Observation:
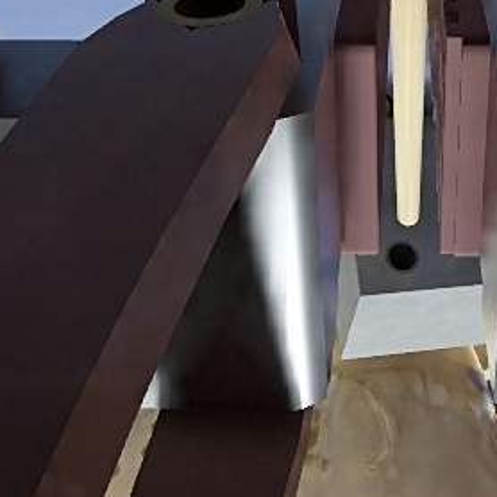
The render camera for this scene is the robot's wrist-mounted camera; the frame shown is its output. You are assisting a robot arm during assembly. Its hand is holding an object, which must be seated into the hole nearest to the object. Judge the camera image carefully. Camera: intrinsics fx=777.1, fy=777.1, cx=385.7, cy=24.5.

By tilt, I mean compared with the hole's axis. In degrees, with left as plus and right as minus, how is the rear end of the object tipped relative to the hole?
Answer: +8°
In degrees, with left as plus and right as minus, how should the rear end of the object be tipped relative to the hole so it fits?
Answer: -8°
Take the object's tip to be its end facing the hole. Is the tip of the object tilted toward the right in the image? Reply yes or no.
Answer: yes
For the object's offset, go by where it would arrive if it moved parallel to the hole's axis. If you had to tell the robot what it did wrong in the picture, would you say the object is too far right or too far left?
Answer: I'd say it's too far left.
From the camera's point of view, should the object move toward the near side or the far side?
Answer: Toward the near side.
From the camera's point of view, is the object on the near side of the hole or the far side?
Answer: The far side.
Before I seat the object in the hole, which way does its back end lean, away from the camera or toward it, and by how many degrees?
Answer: Toward the camera, by 6 degrees.
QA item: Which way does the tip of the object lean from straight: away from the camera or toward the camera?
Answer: The tip leans 6° away from the camera.
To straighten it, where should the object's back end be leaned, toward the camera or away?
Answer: It should be leaned away from the camera.
